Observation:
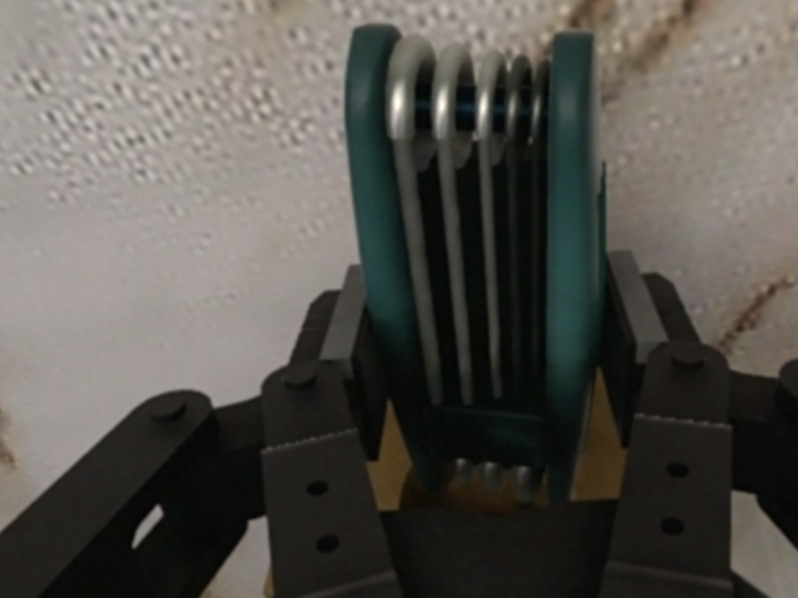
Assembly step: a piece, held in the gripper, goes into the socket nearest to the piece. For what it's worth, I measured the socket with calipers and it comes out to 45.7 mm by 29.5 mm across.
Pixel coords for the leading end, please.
x=501, y=480
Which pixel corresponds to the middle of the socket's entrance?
x=486, y=509
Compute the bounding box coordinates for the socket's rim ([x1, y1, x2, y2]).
[390, 462, 578, 562]
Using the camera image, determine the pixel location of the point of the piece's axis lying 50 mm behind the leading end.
x=492, y=337
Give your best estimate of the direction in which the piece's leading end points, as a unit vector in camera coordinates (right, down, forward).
[0.04, 0.69, 0.73]
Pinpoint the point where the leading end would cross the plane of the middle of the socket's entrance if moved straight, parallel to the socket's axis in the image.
x=503, y=507
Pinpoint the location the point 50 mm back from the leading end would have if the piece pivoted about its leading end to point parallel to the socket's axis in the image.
x=489, y=335
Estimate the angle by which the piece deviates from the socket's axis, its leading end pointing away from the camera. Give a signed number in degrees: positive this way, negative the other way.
1
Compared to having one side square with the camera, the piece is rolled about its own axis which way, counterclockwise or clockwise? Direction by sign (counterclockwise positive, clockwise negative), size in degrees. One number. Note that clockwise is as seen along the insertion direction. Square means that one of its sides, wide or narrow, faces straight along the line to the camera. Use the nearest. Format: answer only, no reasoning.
-13
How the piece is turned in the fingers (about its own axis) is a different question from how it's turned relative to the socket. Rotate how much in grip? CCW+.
+12°
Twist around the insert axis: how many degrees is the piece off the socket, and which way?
8°, clockwise
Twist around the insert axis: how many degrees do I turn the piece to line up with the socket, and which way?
8°, counterclockwise
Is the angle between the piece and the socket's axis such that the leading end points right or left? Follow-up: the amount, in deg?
Left, 1°
